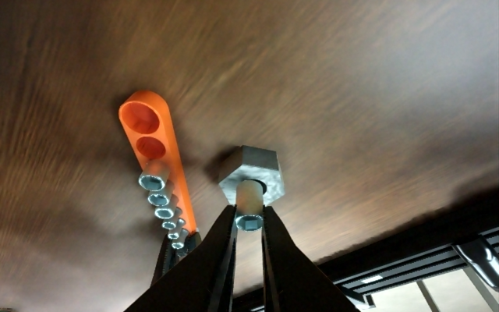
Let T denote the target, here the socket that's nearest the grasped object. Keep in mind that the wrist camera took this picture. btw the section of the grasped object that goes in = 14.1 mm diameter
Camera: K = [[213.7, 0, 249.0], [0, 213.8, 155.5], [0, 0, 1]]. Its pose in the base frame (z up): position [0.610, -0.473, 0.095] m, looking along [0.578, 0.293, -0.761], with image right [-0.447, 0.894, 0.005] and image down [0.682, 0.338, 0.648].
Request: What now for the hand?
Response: Shift the grasped object 1.8 mm right and 5.7 mm away from the camera. Then push it straight in.
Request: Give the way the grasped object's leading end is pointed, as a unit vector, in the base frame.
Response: [0.02, 0.02, -1.00]
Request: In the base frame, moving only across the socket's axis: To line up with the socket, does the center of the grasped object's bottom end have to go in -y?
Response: no
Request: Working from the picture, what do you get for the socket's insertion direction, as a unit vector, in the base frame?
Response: [0.00, 0.00, -1.00]
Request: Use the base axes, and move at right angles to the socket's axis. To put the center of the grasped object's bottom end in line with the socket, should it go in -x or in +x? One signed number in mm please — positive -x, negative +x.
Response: -4.3
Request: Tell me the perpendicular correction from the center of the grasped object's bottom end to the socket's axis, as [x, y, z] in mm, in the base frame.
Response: [4.3, 4.2, 0.0]
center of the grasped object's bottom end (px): (249, 188)
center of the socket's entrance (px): (252, 188)
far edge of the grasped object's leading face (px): (249, 197)
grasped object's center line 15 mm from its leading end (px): (249, 212)
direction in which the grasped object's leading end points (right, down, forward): [0.00, -0.63, 0.78]
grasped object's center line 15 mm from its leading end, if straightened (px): (249, 212)
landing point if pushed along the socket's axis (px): (249, 182)
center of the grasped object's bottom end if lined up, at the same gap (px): (252, 195)
